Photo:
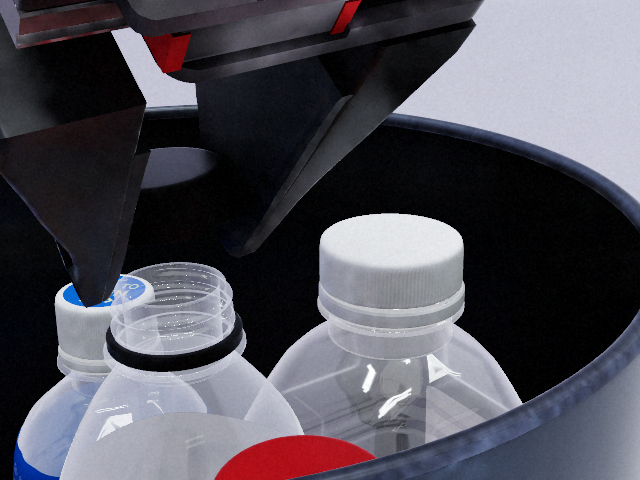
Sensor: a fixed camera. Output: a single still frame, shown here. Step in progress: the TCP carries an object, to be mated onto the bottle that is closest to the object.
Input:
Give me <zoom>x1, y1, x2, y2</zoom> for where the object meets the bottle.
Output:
<zoom>30, 140, 280, 390</zoom>
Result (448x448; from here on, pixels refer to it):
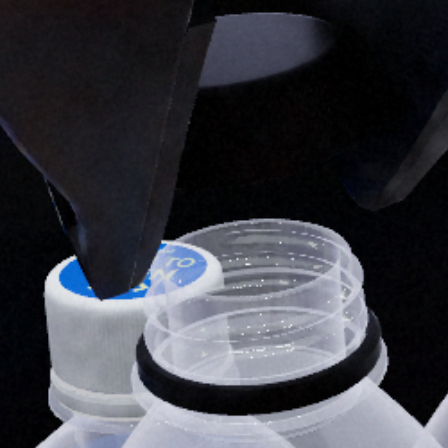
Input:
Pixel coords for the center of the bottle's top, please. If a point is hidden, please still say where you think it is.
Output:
(251, 256)
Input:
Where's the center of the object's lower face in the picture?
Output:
(236, 139)
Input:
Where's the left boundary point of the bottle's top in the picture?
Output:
(149, 266)
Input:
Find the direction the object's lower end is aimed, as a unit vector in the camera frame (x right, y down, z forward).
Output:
[0.08, 0.91, 0.40]
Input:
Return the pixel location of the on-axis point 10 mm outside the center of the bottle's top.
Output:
(244, 182)
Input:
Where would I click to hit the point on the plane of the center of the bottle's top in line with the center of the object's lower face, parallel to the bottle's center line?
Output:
(247, 257)
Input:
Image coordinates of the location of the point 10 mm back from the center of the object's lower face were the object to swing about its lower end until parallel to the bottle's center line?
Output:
(229, 60)
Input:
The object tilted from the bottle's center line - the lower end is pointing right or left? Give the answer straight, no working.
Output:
right
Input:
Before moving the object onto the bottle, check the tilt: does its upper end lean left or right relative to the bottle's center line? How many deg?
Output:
4° left
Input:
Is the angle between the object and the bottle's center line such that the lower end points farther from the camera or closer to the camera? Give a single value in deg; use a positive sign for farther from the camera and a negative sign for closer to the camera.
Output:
1
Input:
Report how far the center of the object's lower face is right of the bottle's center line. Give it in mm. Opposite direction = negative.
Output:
-0.5
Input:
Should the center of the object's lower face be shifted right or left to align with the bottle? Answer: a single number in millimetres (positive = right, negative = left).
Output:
0.5
